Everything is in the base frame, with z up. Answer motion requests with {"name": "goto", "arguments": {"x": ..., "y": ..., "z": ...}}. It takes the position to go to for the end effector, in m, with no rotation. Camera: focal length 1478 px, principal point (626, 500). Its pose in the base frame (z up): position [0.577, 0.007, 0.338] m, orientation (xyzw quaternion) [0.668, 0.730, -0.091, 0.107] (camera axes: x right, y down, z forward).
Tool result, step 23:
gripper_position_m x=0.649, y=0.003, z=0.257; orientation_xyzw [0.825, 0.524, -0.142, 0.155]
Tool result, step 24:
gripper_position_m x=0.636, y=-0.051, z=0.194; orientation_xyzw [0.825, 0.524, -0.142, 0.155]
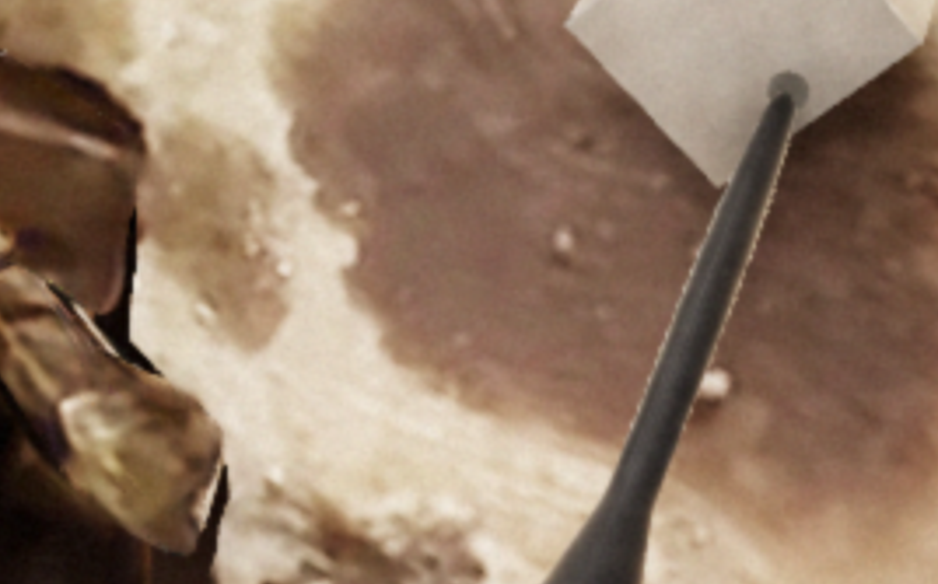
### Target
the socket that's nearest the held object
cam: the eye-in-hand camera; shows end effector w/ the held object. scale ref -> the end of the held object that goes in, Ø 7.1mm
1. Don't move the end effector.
{"name": "goto", "arguments": {"x": 0.636, "y": -0.051, "z": 0.194}}

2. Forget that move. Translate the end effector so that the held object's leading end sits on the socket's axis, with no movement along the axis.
{"name": "goto", "arguments": {"x": 0.635, "y": -0.050, "z": 0.195}}
